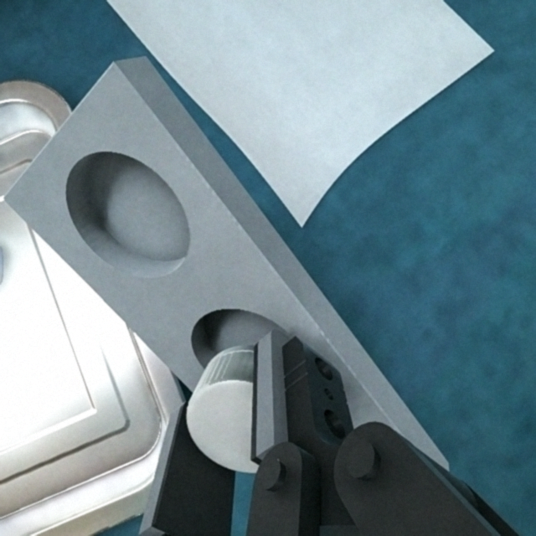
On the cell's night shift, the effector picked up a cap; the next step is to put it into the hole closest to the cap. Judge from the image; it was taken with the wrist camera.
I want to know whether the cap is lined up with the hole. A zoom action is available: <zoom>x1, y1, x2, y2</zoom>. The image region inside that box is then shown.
<zoom>120, 230, 420, 530</zoom>
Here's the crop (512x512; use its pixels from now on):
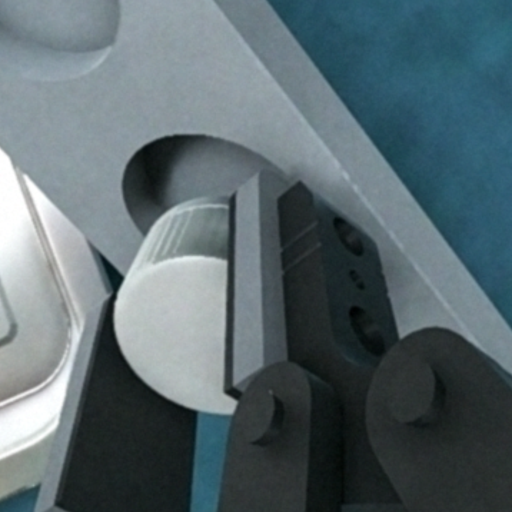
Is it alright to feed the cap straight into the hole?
Not yet. Tilt the cap's back end 2.3° left and 14.5° to the far side, pivoting on its leading end. Shift the cap 0.0066 m left and 0.0027 m to the near side. Then guide it straight in.
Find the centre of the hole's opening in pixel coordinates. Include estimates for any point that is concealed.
(215, 214)
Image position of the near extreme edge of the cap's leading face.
(259, 203)
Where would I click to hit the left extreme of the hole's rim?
(123, 173)
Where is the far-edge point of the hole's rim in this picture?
(192, 272)
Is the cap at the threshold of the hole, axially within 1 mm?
No
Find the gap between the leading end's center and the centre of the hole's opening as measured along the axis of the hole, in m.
0.0089 m
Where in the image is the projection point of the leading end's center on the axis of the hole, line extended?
(199, 250)
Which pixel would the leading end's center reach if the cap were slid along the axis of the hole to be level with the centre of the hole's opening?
(243, 237)
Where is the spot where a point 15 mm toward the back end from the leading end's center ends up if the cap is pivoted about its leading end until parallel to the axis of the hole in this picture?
(200, 347)
